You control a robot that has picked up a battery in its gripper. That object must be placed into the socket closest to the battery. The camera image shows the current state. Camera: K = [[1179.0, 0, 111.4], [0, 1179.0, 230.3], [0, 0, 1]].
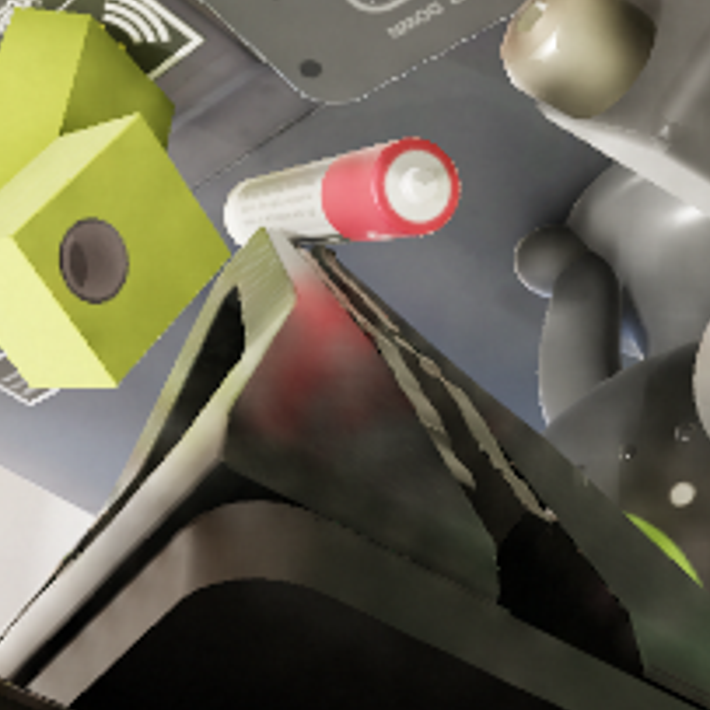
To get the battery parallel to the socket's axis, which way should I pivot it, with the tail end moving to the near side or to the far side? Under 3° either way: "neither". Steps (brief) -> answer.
Leading end at (258,215)
30 mm back along its center line: (358,196)
If it were straight, that would be at (433,185)
The difference has a component of 61.4 px to the near side
At about 5.57 px/mm, that's 61.4 / 5.57 = 11.0 mm
Its tail end leans asin(11.0 / 30) = 22° that way, so its leading end points to the far side
=> Far side

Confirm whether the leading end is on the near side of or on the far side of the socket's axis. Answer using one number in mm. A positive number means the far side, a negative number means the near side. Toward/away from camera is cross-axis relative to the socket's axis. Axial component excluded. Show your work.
Leading end at (258,215), socket at (94,260)
Gap along the axis ≈ 27.5 mm
Pushed straight in, it lands at (136,236)
Its miss has a component of 45.8 px to the far side
Scale that way ≈ 5.13 px/mm
Offset = 45.8 / 5.13 = 8.9 mm
=> 8.9

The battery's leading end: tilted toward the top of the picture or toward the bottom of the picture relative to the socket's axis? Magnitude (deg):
0°
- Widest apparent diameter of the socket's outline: 76 px
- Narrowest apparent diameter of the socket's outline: 61 px
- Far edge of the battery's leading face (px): (291,210)
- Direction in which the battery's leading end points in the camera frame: [-0.26, 0.06, 0.96]
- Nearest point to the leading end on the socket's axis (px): (214,242)
